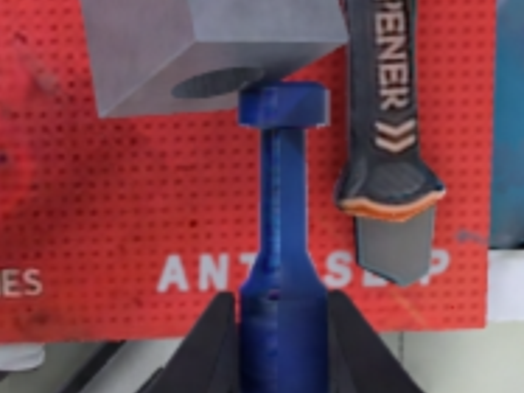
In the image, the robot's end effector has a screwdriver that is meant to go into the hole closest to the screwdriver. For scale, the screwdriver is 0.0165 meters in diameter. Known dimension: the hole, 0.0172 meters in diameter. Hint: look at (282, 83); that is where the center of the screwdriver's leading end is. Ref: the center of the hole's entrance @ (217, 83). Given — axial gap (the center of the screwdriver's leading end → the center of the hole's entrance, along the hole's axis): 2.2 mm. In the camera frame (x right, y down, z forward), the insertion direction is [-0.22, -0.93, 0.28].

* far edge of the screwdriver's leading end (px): (282, 85)
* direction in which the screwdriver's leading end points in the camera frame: [0.00, -1.00, 0.09]
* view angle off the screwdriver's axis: 86°
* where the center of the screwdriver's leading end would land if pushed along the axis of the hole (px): (279, 71)

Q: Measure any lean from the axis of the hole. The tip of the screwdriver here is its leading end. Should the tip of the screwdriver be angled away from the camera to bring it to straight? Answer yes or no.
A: yes

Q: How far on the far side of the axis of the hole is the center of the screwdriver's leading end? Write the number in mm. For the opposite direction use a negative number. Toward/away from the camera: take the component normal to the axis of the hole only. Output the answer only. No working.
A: 1.5

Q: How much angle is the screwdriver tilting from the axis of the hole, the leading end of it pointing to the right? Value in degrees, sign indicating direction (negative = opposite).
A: 13

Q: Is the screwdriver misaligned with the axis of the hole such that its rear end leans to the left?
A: yes
